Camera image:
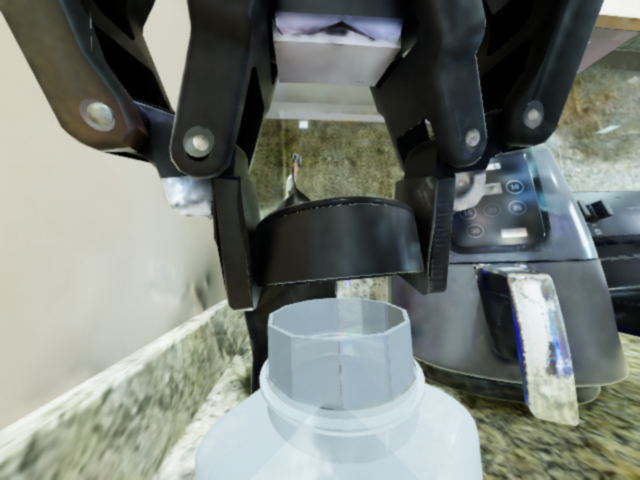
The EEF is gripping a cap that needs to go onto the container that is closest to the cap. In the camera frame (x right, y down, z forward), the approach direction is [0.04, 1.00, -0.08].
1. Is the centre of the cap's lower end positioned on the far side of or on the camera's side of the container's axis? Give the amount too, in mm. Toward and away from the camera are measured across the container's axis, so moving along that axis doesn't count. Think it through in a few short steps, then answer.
Leading end at (337, 280), container at (336, 311)
Gap along the axis ≈ 11.9 mm
Pushed straight on, it lands at (339, 314)
Its miss has a component of 3.0 px towards the camera
Scale that way ≈ 0.81 px/mm
Offset = 3.0 / 0.81 = 3.7 mm
=> camera's side, 3.7 mm

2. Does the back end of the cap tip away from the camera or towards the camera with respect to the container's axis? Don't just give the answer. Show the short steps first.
If it were straight, the cap would be seen about 83° from end-on
It's seen about 91° from end-on
Its back end leans 91 - 83 = 8° away from the camera, so its leading end points towards the camera
=> away

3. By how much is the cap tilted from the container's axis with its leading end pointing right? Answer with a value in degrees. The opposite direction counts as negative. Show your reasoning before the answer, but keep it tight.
Leading end at (337, 280)
10 mm back along its center line: (334, 252)
If it were straight, that would be at (336, 251)
The difference has a component of 1.4 px left
At about 2.78 px/mm, that's 1.4 / 2.78 = 0.5 mm
Its back end leans asin(0.5 / 10) = 3° that way, so its leading end points right
=> 3

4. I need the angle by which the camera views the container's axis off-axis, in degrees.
75 deg

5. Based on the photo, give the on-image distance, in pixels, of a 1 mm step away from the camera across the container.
0.8

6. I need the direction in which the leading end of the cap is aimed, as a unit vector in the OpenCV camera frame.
[0.08, 0.97, -0.22]

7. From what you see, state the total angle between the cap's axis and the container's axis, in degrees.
8 deg
